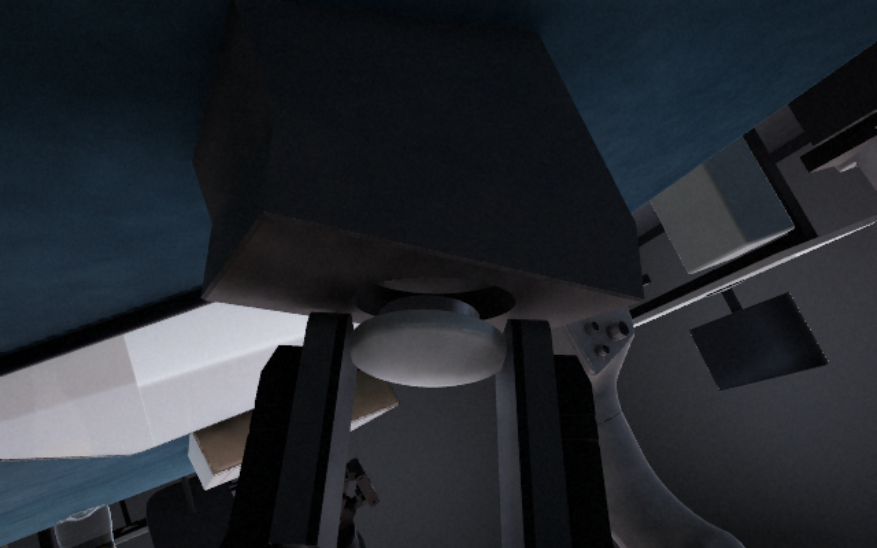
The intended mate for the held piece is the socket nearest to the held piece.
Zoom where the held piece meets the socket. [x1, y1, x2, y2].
[230, 160, 570, 500]
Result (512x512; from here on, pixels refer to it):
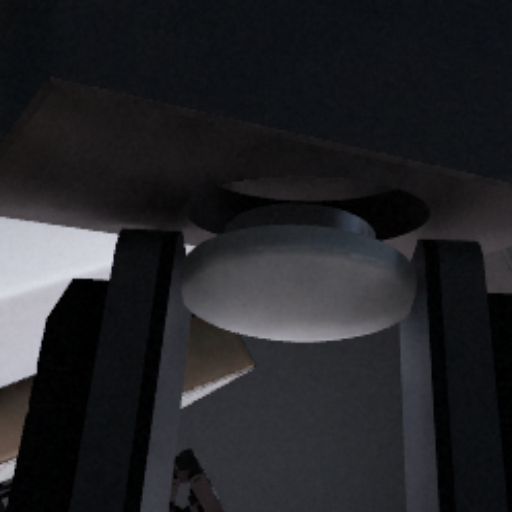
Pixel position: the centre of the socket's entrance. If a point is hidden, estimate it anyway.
(307, 216)
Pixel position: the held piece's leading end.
(299, 239)
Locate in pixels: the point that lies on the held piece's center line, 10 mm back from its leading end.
(297, 314)
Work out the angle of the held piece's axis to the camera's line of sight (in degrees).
64°
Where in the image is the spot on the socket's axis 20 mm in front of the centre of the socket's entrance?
(305, 377)
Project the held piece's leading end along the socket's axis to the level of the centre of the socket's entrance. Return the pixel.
(300, 217)
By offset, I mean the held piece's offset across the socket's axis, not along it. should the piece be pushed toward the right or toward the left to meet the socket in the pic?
toward the right
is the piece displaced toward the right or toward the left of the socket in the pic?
toward the left
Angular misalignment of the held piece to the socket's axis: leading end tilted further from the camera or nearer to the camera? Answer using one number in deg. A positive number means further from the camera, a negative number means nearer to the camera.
11
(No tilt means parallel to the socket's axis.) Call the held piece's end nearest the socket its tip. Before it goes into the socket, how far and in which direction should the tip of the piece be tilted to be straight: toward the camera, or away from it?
11° toward the camera
